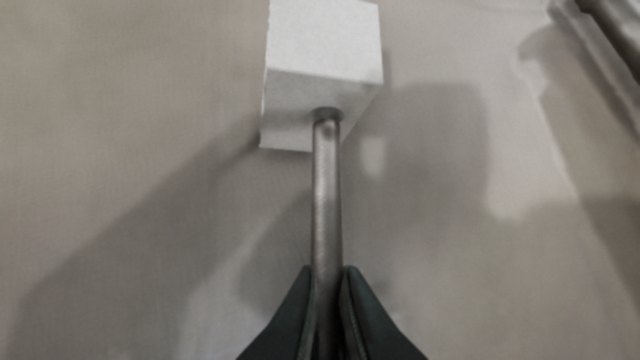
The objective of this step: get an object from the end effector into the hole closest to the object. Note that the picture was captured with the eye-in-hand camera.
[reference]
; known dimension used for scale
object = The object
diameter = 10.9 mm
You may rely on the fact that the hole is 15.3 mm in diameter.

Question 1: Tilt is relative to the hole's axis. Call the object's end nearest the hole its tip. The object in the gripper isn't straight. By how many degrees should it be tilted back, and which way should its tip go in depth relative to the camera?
4°, tip toward the camera
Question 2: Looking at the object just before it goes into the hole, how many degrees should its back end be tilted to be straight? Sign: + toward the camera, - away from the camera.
-4°
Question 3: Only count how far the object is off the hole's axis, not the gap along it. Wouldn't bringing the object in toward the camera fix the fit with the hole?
No
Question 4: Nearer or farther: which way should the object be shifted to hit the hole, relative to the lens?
Farther
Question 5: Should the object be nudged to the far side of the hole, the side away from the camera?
Yes
